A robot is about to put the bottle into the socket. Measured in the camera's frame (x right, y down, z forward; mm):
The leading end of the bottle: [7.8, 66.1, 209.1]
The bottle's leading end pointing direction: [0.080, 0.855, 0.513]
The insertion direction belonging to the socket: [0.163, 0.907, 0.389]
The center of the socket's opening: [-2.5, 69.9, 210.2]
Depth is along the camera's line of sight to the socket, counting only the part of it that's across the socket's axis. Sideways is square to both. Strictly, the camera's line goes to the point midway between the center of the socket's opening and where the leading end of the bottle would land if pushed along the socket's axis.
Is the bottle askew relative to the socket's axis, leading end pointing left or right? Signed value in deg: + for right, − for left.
-4
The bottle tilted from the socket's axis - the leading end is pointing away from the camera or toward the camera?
away
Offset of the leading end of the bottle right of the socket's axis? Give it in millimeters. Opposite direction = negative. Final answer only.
10.8
